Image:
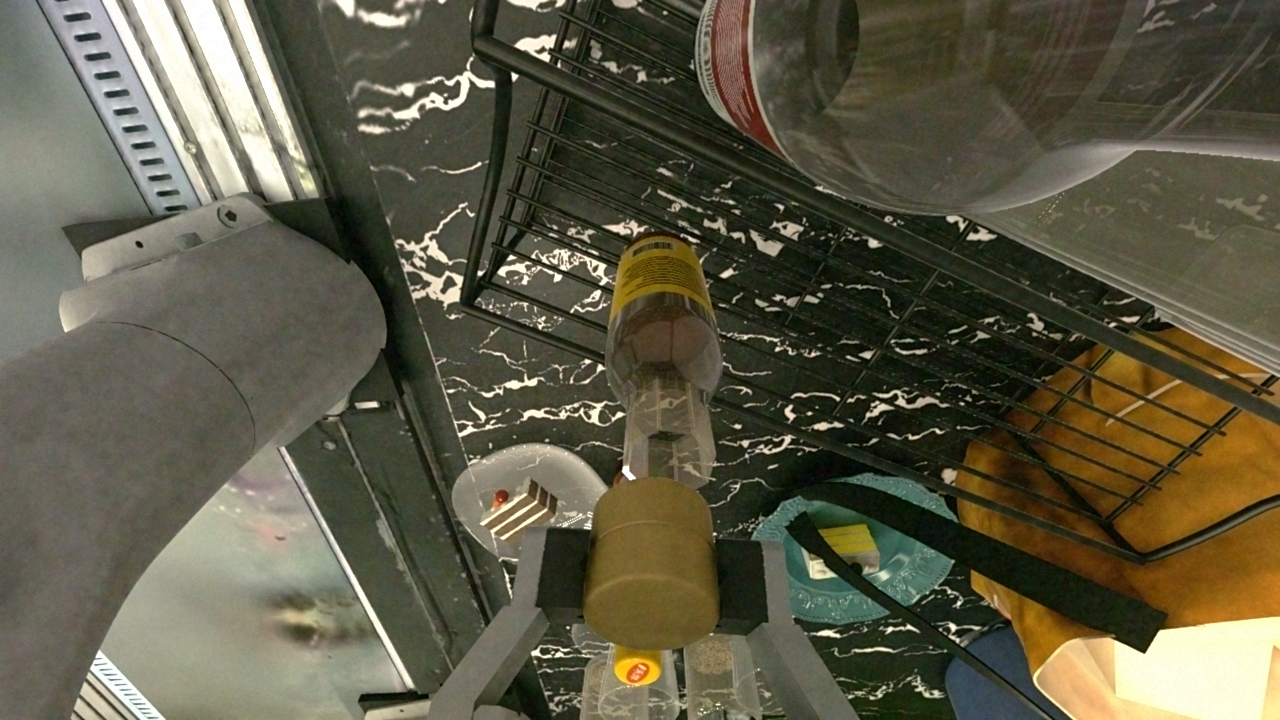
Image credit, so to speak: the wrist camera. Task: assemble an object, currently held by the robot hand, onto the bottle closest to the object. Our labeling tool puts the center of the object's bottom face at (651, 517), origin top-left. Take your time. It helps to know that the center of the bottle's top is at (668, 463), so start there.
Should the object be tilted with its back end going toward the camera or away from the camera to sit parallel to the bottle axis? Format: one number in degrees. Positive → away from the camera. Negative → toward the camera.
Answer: -5
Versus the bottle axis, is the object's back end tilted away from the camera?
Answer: yes
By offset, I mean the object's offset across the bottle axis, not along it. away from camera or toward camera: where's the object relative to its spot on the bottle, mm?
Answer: away from camera, 10.0 mm
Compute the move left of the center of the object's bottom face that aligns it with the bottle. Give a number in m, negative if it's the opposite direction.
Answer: -0.0046
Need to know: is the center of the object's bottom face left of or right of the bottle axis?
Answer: left
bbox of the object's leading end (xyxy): [593, 475, 711, 554]
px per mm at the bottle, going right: 3.9
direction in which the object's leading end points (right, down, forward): [0.02, -0.56, 0.83]
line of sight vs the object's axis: 50 degrees
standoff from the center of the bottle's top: 0.0083 m
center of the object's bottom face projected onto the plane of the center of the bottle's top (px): (651, 493)
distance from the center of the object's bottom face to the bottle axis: 0.0110 m
